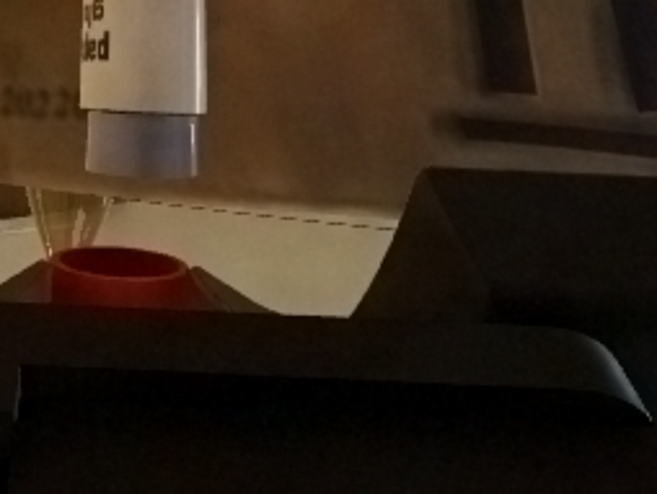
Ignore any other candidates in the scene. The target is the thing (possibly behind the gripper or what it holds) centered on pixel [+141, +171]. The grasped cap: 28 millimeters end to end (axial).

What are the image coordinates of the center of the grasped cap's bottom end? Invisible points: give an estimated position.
[119, 261]
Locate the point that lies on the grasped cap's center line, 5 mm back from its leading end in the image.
[118, 290]
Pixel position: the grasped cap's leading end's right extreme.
[190, 266]
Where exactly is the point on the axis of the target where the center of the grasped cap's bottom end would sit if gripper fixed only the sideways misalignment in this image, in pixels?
[138, 262]
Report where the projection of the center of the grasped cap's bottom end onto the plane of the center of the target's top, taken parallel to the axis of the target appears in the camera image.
[123, 171]
